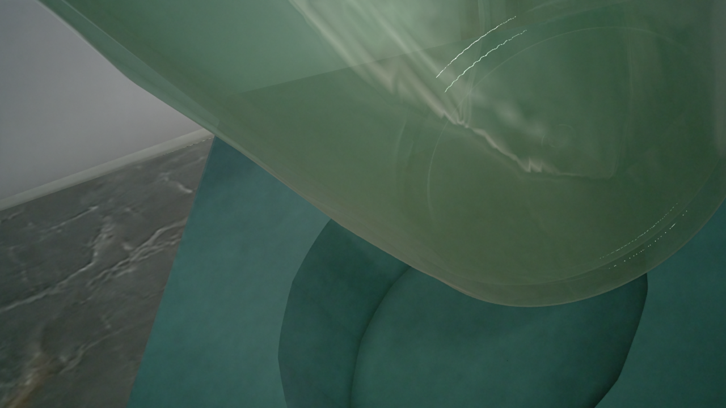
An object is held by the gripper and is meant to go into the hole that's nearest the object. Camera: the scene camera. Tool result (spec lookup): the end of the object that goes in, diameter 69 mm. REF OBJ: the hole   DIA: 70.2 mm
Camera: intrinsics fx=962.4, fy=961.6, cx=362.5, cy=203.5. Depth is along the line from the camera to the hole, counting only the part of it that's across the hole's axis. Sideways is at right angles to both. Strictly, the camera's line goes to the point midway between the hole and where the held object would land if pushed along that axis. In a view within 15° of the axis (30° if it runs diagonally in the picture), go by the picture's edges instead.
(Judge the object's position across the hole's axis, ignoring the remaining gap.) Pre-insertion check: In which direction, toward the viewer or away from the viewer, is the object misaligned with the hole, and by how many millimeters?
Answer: Away from the viewer, 1.8 mm
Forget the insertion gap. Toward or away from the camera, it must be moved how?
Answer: Toward the camera
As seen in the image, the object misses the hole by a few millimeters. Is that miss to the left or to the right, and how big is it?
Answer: To the right, 30.8 mm
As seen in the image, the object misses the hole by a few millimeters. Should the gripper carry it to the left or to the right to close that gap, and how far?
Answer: To the left, 30.8 mm
